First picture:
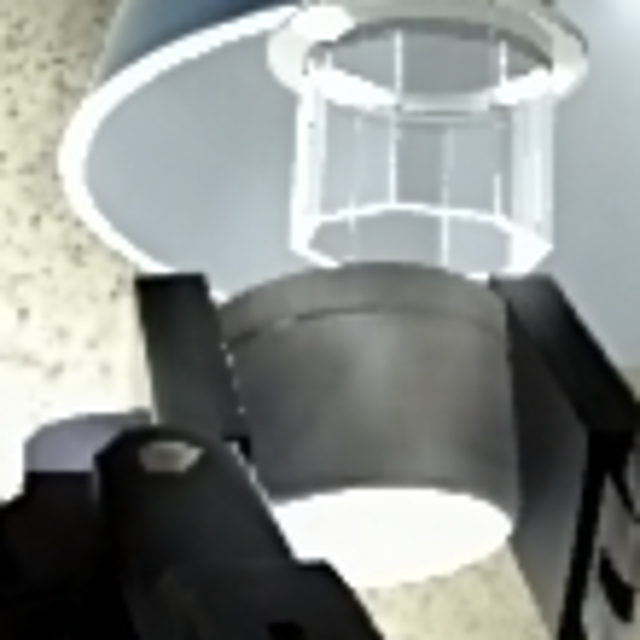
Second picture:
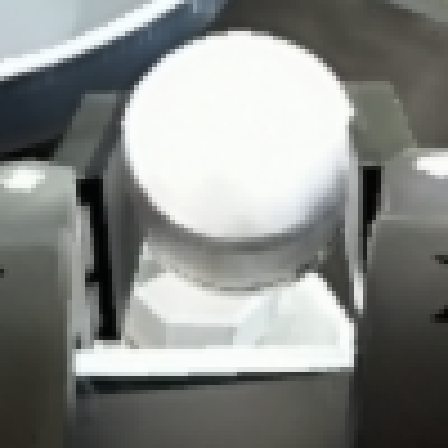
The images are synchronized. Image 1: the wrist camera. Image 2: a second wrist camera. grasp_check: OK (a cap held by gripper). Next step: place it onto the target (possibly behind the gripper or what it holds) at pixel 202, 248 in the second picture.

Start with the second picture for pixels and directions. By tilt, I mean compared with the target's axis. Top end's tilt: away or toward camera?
toward

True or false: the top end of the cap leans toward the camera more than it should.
True

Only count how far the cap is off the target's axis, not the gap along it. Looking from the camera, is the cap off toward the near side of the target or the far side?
Far side

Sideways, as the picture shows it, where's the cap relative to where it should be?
Too far right

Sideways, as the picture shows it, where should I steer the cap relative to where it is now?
Further left

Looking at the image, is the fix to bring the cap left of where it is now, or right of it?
The fix is to bring it left.

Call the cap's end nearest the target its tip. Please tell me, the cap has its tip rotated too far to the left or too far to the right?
Too far to the right.
